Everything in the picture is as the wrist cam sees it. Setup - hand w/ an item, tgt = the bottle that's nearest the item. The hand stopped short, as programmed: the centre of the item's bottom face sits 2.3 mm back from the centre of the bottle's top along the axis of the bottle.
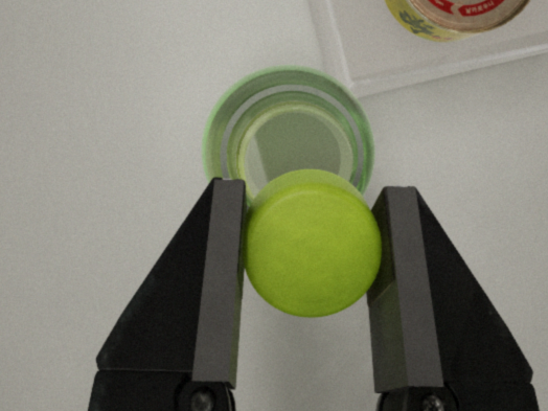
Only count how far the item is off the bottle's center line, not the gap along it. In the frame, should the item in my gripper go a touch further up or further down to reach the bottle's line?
up
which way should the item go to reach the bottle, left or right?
left
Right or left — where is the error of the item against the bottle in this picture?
Right
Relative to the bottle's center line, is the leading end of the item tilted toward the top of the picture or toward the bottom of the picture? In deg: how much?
Up, 7.7°
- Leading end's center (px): (308, 232)
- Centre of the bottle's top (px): (298, 165)
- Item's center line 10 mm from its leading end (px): (312, 249)
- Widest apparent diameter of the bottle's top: 109 px
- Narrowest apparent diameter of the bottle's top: 107 px
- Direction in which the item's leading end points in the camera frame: [-0.03, -0.12, 0.99]
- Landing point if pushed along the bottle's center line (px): (307, 229)
